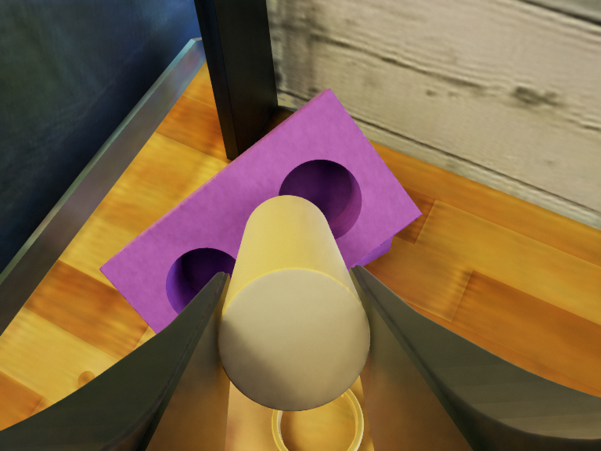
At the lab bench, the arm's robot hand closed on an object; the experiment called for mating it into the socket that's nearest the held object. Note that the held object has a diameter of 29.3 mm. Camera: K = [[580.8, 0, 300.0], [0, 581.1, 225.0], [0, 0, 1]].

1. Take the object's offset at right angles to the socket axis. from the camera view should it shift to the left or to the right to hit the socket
to the right
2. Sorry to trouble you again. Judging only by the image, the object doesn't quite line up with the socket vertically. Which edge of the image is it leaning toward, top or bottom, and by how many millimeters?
Bottom, 10 mm
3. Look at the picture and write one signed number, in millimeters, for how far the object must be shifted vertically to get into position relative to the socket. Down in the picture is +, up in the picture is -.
-10 mm
